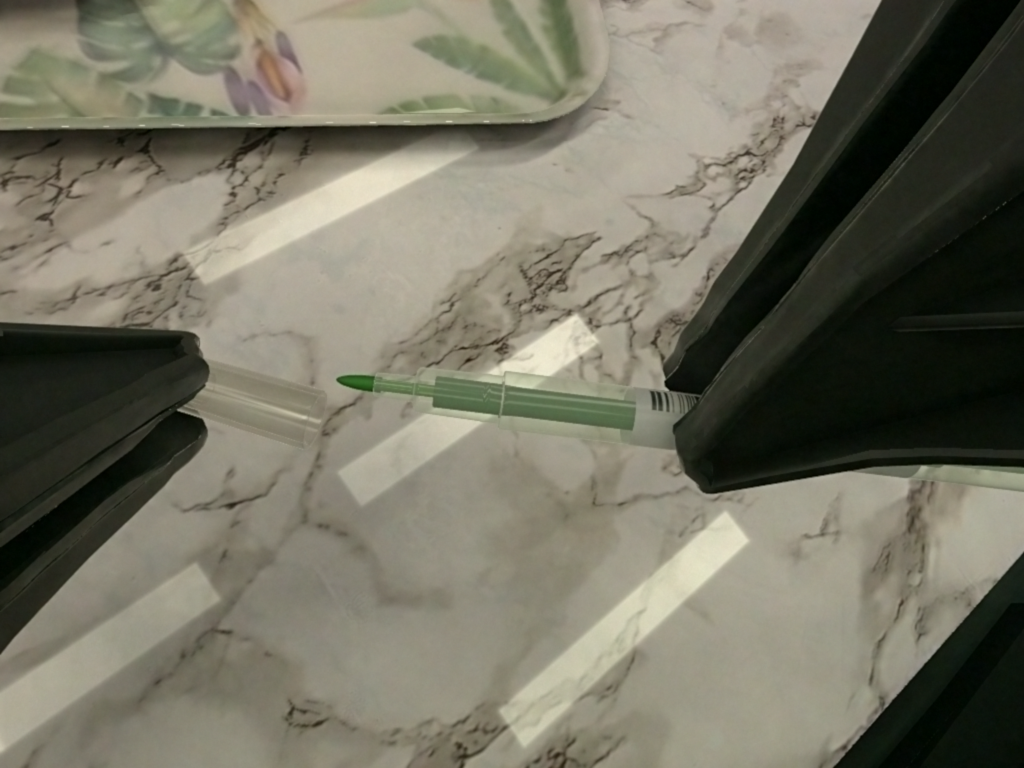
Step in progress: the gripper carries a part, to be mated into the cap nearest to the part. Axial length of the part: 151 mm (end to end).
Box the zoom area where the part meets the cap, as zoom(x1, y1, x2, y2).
zoom(260, 270, 500, 510)
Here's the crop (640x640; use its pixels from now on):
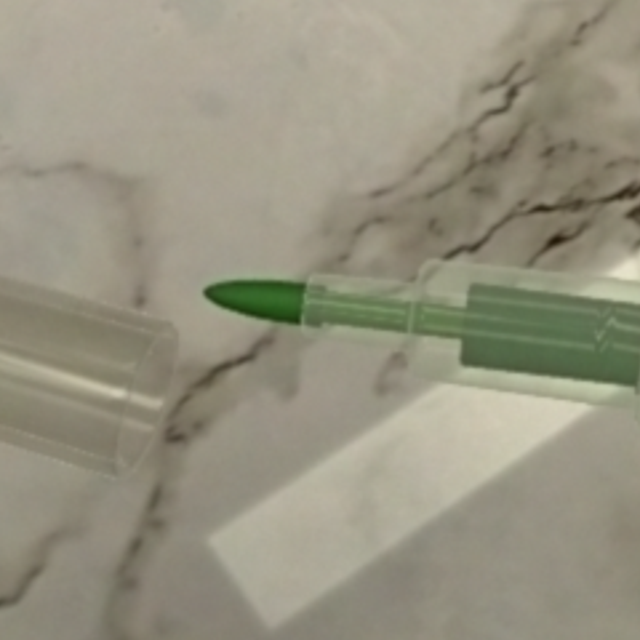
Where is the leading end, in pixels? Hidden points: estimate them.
x=202, y=291
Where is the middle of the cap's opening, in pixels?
x=147, y=400
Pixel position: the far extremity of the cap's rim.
x=163, y=403
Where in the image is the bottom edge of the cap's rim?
x=126, y=466
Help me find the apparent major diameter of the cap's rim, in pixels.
137
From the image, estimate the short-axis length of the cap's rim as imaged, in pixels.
32
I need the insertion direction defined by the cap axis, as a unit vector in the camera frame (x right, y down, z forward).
[-0.96, -0.28, -0.02]
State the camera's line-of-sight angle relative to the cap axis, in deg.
77
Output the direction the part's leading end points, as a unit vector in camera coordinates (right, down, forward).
[-0.99, -0.12, -0.08]
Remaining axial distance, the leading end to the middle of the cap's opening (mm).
2.4 mm
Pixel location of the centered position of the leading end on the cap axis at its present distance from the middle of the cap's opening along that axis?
x=183, y=411
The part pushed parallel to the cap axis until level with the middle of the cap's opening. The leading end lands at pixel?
x=164, y=280
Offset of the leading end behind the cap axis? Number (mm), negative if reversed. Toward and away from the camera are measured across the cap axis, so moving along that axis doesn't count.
-5.1
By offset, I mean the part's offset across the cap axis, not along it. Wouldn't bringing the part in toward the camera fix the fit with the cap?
No
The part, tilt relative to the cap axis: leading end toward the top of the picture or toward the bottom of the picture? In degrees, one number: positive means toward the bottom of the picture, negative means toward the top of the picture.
10
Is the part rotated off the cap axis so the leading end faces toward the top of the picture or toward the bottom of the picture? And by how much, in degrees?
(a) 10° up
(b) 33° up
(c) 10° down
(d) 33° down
c
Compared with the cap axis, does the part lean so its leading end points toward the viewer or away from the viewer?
Toward
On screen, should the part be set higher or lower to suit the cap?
lower
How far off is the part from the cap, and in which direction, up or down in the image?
7.4 mm up
